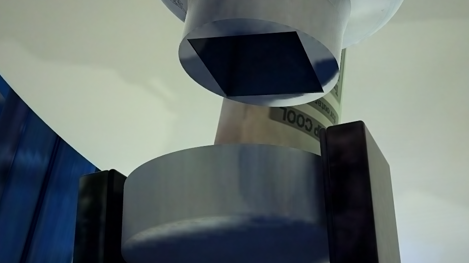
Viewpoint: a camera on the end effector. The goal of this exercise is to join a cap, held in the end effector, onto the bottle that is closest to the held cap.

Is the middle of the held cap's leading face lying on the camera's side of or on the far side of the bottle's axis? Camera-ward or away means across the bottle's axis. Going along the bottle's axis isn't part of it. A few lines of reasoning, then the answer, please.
Leading end at [236, 190], bottle at [258, 66]
Gap along the axis ≈ 25.1 mm
Pushed straight on, it lands at [255, 71]
Its miss has a component of 4.7 px away from the camera
Scale that way ≈ 2.7 px/mm
Offset = 4.7 / 2.7 = 1.7 mm
=> far side

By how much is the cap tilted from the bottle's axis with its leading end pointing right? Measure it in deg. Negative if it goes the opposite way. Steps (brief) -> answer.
Leading end at [236, 190]
10 mm back along its center line: [237, 244]
If it were straight, that would be at [227, 243]
The difference has a component of 10.3 px right
At about 5.8 px/mm, that's 10.3 / 5.8 = 1.8 mm
Its tail end leans asin(1.8 / 10) = 10° that way, so its leading end points left
=> -10

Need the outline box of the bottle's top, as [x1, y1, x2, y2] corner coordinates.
[179, 17, 340, 107]

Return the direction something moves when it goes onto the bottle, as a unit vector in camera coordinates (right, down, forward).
[0.14, -0.89, 0.43]

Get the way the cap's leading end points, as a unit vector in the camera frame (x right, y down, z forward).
[-0.04, -0.90, 0.43]

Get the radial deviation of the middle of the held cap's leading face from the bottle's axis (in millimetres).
1.8
